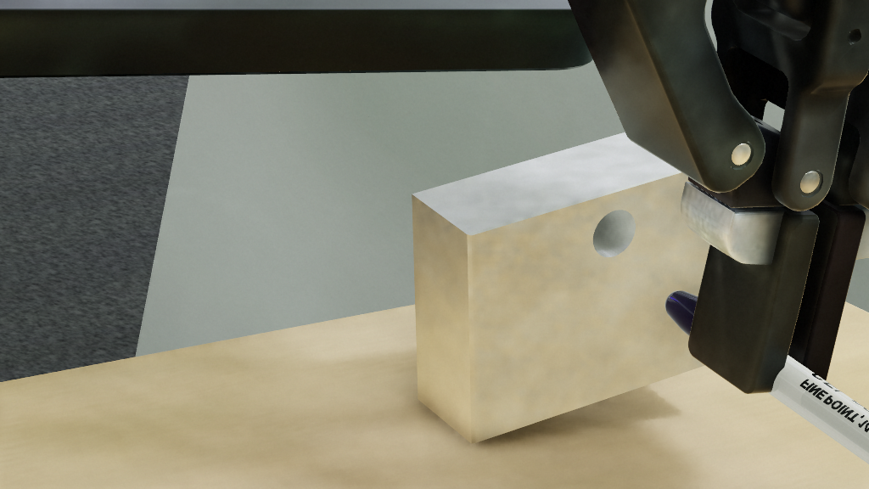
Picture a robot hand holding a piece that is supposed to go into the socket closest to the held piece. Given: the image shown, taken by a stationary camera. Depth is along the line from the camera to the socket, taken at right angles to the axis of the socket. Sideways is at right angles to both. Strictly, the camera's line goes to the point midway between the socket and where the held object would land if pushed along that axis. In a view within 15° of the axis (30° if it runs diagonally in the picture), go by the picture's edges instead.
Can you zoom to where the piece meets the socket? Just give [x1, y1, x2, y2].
[540, 180, 720, 360]
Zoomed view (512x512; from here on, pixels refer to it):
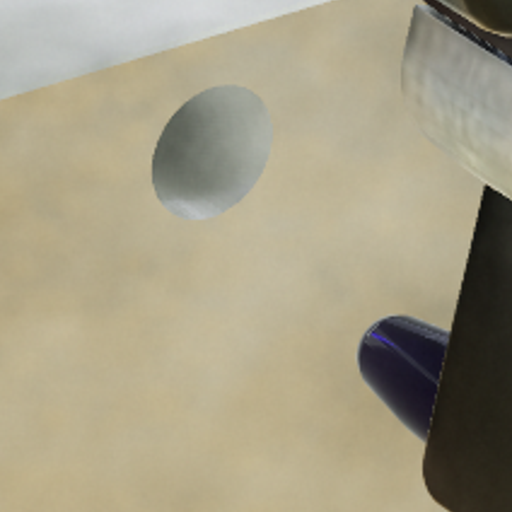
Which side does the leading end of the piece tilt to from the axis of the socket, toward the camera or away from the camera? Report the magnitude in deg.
Away, 0.5°
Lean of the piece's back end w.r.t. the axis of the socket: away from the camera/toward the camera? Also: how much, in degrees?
Toward, 0.5°
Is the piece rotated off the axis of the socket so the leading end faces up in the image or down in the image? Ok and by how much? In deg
Up, 0.5°
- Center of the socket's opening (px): [212, 152]
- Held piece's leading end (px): [380, 343]
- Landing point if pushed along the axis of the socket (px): [194, 214]
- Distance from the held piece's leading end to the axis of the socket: 4.9 mm
